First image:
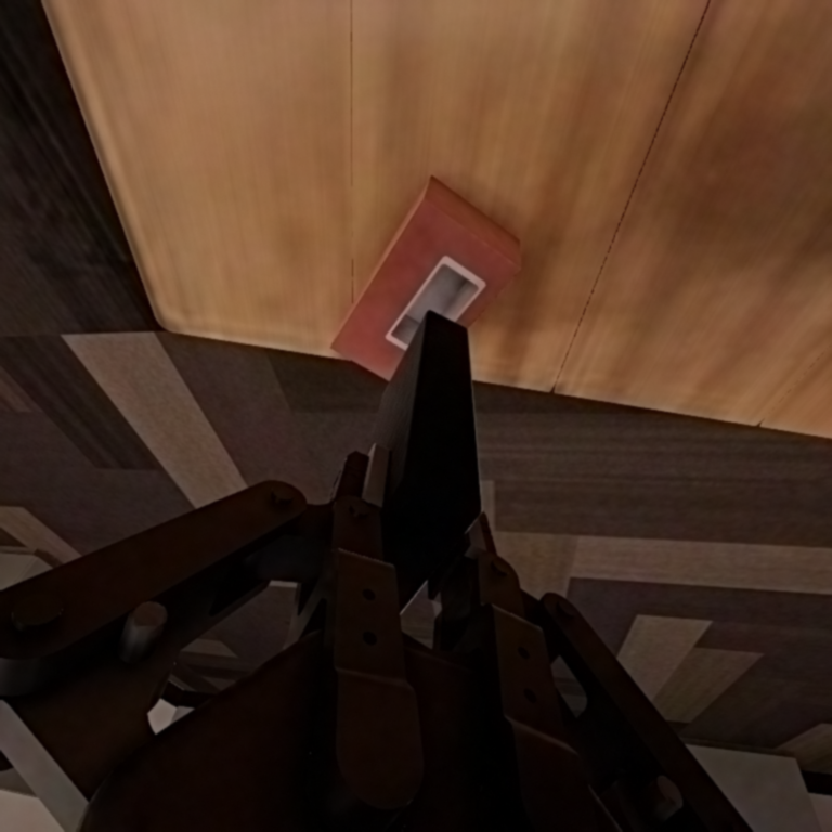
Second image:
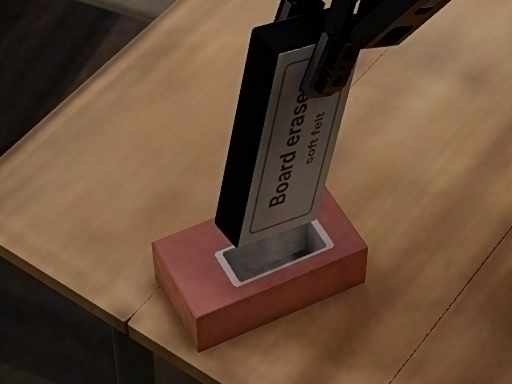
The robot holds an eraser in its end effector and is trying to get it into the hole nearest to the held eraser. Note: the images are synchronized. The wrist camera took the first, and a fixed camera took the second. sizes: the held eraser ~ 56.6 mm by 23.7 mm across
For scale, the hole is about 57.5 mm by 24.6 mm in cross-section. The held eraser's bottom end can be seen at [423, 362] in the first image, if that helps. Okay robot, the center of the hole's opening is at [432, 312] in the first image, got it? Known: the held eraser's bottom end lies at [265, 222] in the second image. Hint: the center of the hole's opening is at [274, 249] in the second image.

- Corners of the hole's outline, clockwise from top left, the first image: [443, 262], [480, 287], [423, 354], [390, 334]
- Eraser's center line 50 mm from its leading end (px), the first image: [418, 410]
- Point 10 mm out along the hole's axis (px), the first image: [430, 322]
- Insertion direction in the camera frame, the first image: [0.14, -0.69, 0.71]
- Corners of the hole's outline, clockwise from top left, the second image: [221, 252], [307, 217], [327, 246], [240, 282]
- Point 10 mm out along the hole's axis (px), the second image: [274, 239]
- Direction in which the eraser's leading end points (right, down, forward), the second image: [-0.16, 0.74, 0.65]
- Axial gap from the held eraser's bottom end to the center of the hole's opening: 36 mm
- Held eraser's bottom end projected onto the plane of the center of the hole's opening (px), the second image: [265, 260]
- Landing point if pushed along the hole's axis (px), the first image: [431, 326]
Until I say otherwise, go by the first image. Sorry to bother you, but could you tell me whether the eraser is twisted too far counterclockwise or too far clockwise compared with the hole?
Counterclockwise
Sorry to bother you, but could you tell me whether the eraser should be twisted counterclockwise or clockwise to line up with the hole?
Clockwise
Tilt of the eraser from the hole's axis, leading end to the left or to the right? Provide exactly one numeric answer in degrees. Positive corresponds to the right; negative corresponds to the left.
-1.9
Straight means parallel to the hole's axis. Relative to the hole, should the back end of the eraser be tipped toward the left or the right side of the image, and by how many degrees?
Toward the left side, 1.9 degrees
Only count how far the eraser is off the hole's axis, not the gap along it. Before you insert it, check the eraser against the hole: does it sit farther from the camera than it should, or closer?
Farther
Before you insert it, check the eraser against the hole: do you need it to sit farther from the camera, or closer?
Closer
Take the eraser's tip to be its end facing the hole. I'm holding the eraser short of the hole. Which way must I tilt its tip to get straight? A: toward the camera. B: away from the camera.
A
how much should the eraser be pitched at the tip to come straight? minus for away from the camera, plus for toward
+13.3°
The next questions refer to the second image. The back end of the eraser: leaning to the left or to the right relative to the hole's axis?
Right
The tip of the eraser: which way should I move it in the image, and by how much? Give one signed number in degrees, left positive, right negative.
-9.8°
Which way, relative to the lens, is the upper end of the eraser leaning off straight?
Away from the lens
